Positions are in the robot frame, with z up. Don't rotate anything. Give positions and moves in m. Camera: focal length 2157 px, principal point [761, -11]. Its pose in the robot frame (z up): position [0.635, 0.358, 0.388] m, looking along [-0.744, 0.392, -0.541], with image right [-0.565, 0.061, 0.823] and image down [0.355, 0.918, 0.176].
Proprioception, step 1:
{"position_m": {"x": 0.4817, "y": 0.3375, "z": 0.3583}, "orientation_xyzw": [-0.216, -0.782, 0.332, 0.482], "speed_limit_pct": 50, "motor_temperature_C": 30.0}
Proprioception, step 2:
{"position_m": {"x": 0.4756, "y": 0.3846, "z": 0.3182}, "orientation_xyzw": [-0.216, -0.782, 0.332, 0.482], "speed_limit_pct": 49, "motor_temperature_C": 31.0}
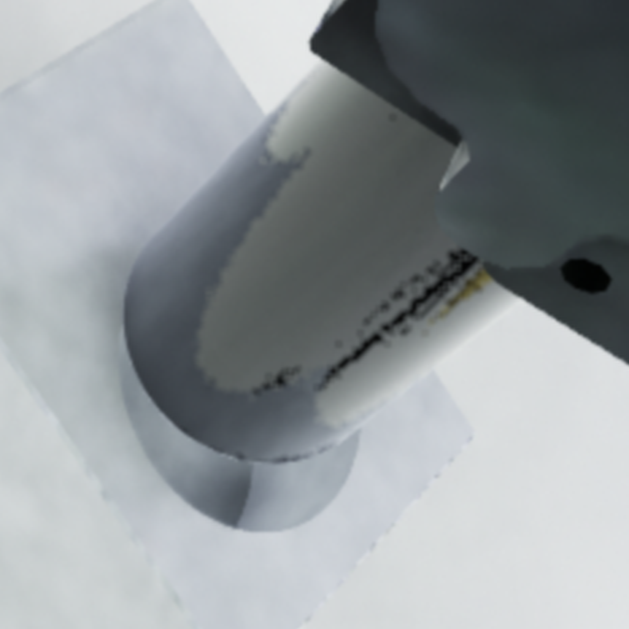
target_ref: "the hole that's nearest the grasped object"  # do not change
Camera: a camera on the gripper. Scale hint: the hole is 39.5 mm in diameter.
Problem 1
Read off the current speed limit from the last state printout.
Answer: 49%
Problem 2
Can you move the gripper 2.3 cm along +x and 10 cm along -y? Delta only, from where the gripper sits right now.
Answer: {"x": 0.0230, "y": -0.1000, "z": 0.0000}
